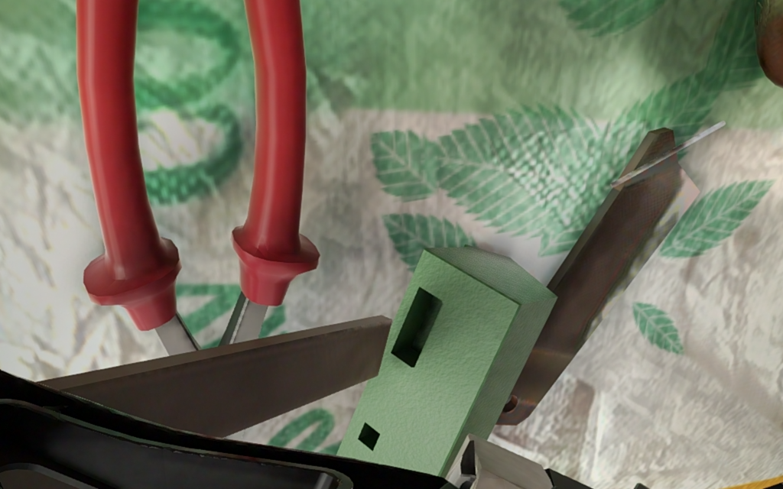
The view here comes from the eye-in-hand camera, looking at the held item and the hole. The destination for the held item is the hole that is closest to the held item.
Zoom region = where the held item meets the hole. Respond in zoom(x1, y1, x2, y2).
zoom(160, 169, 480, 489)
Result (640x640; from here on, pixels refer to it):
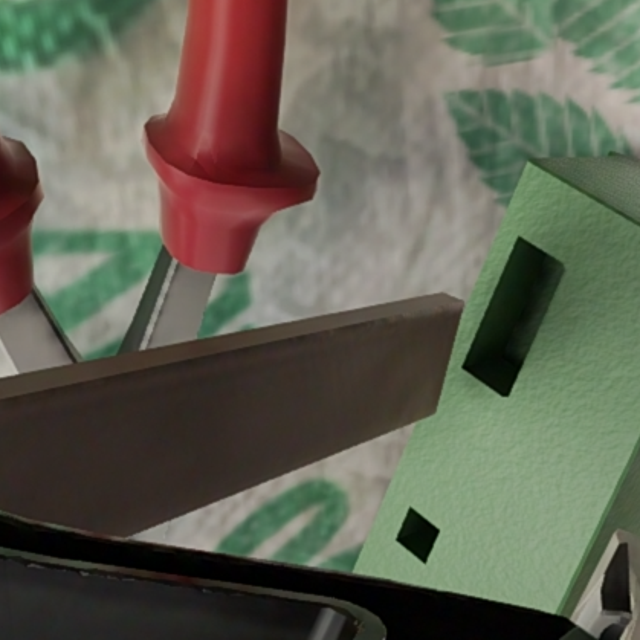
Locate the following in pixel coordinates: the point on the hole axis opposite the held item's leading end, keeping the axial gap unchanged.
x=475, y=325
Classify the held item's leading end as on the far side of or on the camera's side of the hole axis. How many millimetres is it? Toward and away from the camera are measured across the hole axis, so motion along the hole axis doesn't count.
Far side, 8 mm
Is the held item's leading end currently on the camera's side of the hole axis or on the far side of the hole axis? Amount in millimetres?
Far side, 8 mm
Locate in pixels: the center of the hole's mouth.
x=512, y=318
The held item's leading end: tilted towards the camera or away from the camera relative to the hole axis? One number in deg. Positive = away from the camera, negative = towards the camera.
6.2
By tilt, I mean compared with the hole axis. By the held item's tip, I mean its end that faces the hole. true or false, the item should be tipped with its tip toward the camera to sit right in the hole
true
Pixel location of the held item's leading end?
x=440, y=354
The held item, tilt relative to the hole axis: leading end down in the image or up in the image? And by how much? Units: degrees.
Up, 1.9°
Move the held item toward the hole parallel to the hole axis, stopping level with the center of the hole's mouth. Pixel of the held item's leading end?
x=477, y=345
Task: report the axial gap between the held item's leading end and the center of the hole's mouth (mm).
12 mm
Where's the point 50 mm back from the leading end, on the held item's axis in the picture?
x=266, y=407
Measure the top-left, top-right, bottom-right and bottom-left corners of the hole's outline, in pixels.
x=518, y=235, x=567, y=265, x=507, y=400, x=460, y=367
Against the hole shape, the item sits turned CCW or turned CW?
CCW
